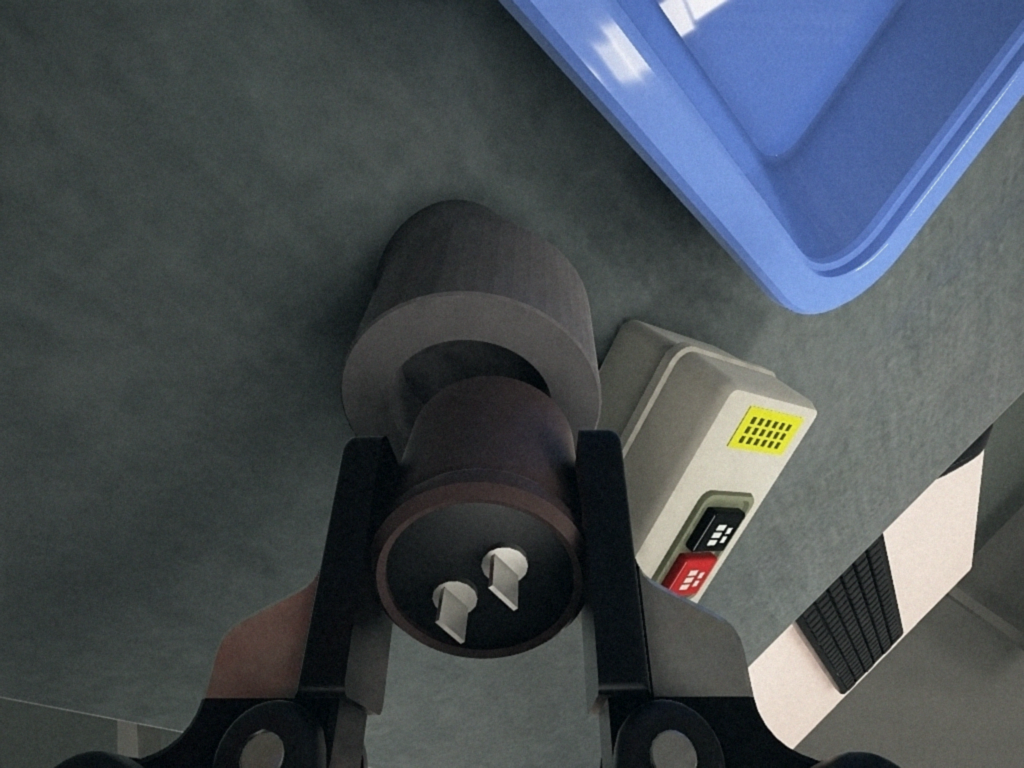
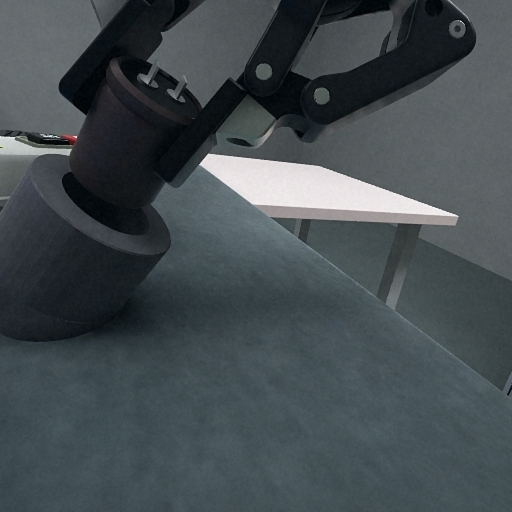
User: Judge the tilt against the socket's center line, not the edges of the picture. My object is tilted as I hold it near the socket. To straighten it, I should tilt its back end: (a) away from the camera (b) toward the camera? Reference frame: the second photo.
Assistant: a

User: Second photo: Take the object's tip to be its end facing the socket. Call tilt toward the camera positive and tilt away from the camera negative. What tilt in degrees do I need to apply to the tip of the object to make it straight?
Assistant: +11.9°

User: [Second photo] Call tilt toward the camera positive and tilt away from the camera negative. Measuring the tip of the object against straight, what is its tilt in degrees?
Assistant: -11.9°

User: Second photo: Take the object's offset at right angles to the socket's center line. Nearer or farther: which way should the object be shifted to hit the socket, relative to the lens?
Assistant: Nearer

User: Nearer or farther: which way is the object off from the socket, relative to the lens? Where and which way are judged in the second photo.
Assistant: Farther

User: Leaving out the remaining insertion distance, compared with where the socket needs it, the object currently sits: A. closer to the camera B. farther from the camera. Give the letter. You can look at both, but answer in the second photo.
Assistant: B

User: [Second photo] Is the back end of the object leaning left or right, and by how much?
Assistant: Left, 5.0°

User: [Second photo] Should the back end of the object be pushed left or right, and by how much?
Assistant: Right, 5.0°

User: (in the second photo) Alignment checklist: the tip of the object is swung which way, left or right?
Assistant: right

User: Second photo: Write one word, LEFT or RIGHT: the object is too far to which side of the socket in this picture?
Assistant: LEFT

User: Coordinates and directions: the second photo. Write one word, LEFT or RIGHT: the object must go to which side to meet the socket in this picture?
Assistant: RIGHT
